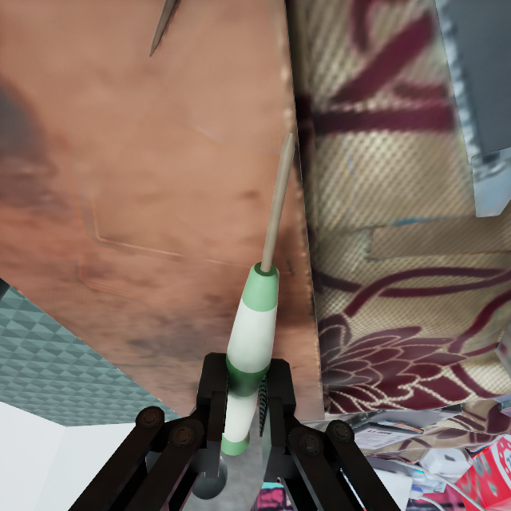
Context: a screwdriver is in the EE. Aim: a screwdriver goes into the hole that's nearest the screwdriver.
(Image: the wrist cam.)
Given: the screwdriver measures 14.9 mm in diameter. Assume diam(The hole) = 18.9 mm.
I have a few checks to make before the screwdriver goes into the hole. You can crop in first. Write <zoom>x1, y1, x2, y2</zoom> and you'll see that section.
<zoom>140, 331, 320, 511</zoom>
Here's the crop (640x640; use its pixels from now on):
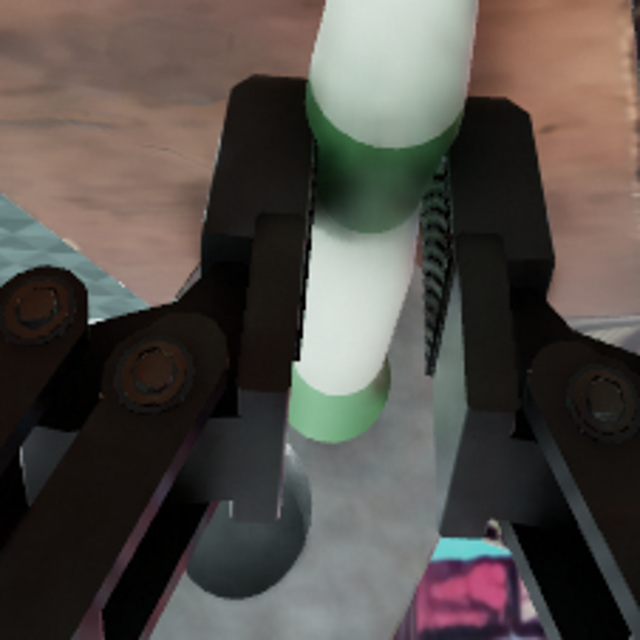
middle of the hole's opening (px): [241, 510]
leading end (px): [331, 381]
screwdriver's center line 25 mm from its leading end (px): [348, 293]
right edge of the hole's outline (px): [312, 511]
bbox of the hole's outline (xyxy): [170, 427, 312, 599]
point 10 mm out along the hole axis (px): [240, 498]
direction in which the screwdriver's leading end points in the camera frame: [-0.12, 0.77, 0.62]
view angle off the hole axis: 7.1°
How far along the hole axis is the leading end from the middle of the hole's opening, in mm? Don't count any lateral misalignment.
Can't tell exactly from nearly end-on: about 13 to 32 mm. A look from the side would settle it.
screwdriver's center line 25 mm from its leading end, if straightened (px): [341, 329]
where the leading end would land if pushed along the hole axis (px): [324, 417]
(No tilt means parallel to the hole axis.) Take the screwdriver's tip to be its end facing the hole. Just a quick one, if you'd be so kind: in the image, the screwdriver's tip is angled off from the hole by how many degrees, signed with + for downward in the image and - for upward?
+8.7°
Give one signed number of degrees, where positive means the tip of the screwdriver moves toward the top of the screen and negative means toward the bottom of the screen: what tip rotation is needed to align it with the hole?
8.7
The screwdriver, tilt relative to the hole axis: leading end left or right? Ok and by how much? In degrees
1.4° left
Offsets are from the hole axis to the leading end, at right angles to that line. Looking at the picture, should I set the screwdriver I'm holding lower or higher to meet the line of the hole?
lower
